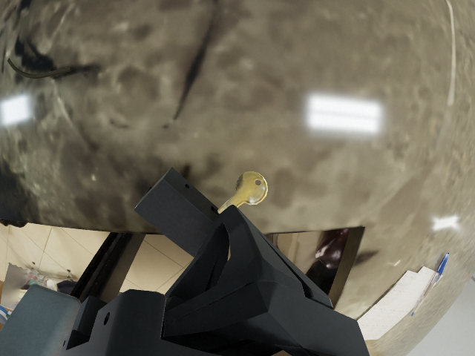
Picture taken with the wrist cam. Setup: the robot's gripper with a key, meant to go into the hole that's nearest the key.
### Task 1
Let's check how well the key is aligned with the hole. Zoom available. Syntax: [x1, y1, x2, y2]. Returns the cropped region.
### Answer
[170, 150, 280, 260]
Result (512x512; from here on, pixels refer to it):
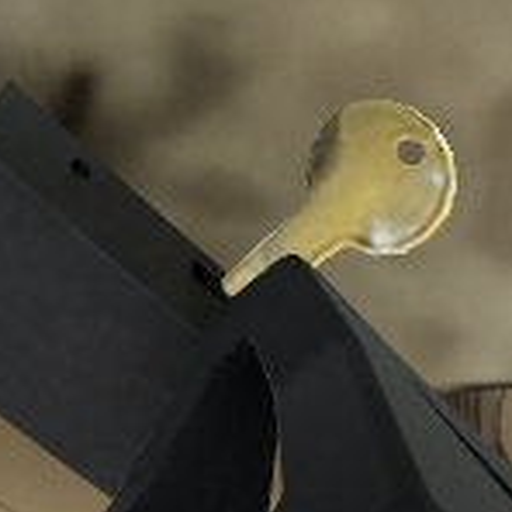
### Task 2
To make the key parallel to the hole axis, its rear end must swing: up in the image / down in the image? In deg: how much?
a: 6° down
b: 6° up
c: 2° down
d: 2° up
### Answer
a
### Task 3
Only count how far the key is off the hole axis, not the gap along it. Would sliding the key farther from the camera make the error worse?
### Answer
No
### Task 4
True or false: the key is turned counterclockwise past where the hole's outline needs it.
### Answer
False
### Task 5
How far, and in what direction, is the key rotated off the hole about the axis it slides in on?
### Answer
19 degrees clockwise
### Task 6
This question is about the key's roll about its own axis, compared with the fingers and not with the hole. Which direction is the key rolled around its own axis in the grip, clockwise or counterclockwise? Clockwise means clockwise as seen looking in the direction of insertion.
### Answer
clockwise
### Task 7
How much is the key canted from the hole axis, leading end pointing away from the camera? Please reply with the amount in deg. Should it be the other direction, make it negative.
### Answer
-9
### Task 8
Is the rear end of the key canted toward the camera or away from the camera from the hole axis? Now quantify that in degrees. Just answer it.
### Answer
away, 9°
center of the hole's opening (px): (231, 300)
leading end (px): (235, 301)
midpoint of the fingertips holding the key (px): (264, 286)
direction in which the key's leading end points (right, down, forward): [-0.71, 0.65, 0.27]
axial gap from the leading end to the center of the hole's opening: 0.4 cm
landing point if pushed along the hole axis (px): (215, 315)
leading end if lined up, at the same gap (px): (252, 286)
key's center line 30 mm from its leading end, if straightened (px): (412, 180)
